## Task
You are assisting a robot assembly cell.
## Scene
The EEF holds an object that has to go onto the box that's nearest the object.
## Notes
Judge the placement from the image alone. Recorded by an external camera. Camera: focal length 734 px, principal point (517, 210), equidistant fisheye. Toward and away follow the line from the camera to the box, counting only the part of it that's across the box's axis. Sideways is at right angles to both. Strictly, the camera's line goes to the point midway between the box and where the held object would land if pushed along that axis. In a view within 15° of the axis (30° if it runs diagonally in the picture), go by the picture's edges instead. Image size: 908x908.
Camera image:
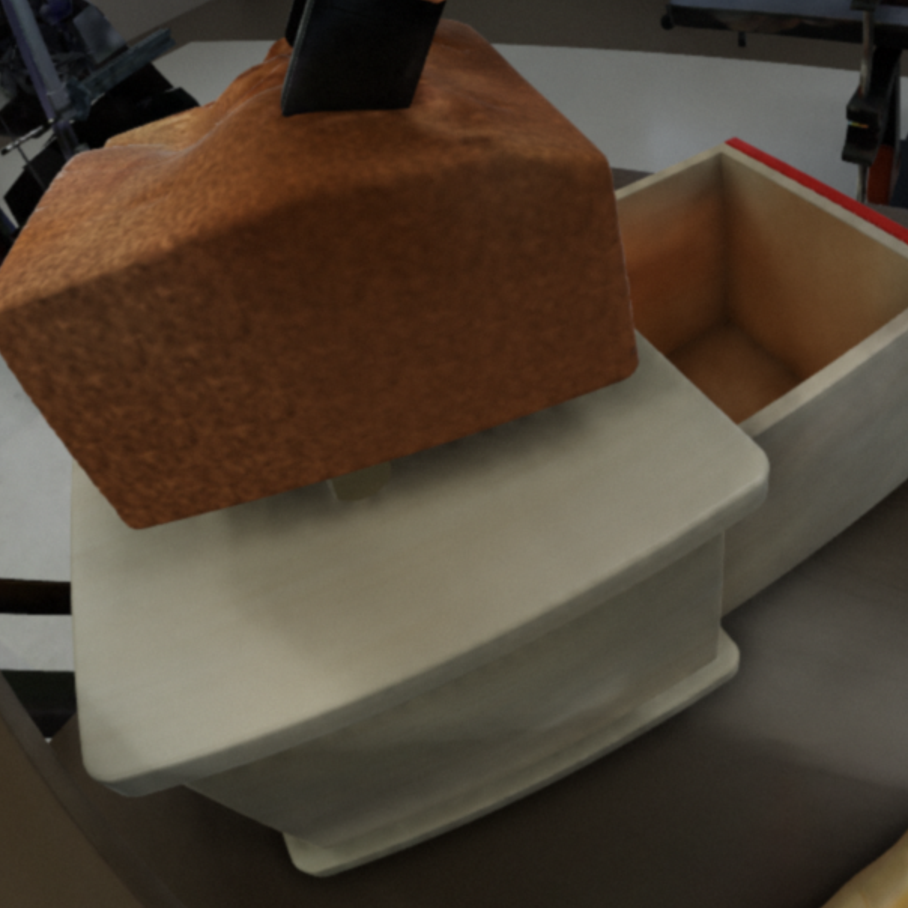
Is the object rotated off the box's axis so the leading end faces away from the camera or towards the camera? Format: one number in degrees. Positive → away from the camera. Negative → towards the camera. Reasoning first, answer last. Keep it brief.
If it were straight, the object would be seen about 54° from end-on
It's seen about 55° from end-on
Its upper end leans 55 - 54 = 1° away from the camera, so its leading end points towards the camera
Answer: -1

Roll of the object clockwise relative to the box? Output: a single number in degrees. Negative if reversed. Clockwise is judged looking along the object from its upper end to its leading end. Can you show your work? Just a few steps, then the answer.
Across its leading end, its midline runs from (157, 384) to (558, 255)
Matched to the box, that would run from (155, 405) to (544, 240)
So it's rolled about 9° clockwise
Answer: 9

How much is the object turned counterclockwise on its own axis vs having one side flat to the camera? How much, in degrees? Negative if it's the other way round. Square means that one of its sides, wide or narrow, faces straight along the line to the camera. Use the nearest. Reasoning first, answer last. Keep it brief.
Across its leading end, its midline runs from (157, 384) to (558, 255)
Square to the camera, that would run from (155, 402) to (547, 242)
So it's rolled about 8° clockwise
Answer: -8

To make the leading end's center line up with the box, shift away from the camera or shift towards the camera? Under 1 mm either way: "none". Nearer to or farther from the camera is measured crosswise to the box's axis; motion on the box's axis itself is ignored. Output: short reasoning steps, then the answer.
Leading end at (351, 323), box at (328, 413)
Gap along the axis ≈ 14.4 mm
Pushed straight on, it lands at (370, 365)
Its miss has a component of 25.4 px away from the camera
Scale that way ≈ 2.58 px/mm
Offset = 25.4 / 2.58 = 9.8 mm
Answer: Towards

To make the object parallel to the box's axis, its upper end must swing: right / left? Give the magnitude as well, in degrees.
Left, 1 degree

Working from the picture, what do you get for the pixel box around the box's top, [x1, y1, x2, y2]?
[77, 183, 785, 790]

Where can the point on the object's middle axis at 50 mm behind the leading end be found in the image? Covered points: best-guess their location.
(281, 141)

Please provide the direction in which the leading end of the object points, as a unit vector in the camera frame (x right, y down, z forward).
[0.19, 0.84, 0.50]
